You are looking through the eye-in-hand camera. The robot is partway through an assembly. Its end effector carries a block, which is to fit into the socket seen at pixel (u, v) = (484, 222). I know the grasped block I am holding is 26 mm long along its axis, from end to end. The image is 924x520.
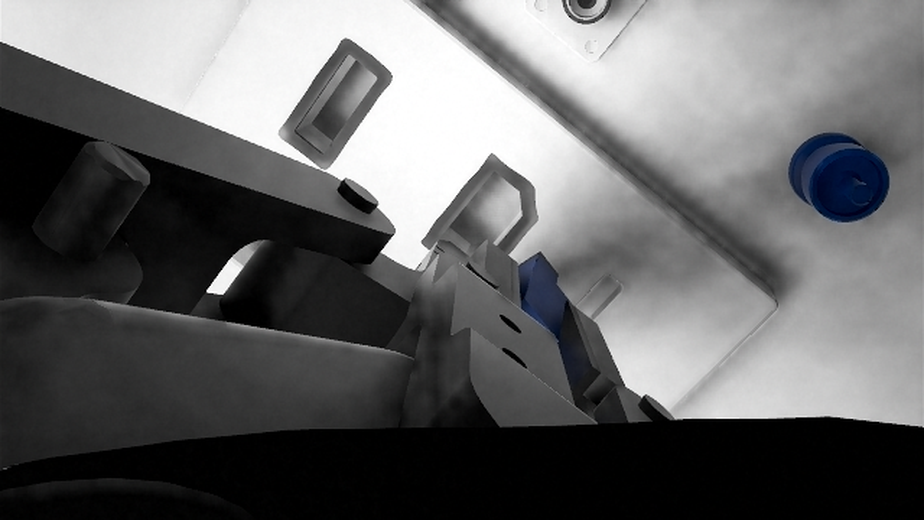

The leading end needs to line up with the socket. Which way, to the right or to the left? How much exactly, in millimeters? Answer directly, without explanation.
10.9 mm left

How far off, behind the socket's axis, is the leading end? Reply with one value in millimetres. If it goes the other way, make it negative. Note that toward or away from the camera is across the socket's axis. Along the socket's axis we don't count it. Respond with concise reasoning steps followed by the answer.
Leading end at (518, 288), socket at (484, 222)
Gap along the axis ≈ 5.7 mm
Pushed straight in, it lands at (521, 278)
Its miss has a component of 39.7 px away from the viewer
Scale that way ≈ 4.76 px/mm
Offset = 39.7 / 4.76 = 8.3 mm
Answer: 8.3

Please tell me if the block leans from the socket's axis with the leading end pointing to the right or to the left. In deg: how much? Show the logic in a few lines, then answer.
Leading end at (518, 288)
10 mm back along its center line: (511, 311)
If it were straight, that would be at (513, 306)
The difference has a component of 0.5 px to the left
At about 5.46 px/mm, that's 0.5 / 5.46 = 0.1 mm
Its rear end leans asin(0.1 / 10) = 1° that way, so its leading end points to the right
Answer: 1° right
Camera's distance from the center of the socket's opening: 16.4 cm
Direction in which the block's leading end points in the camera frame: [0.20, -0.40, 0.89]
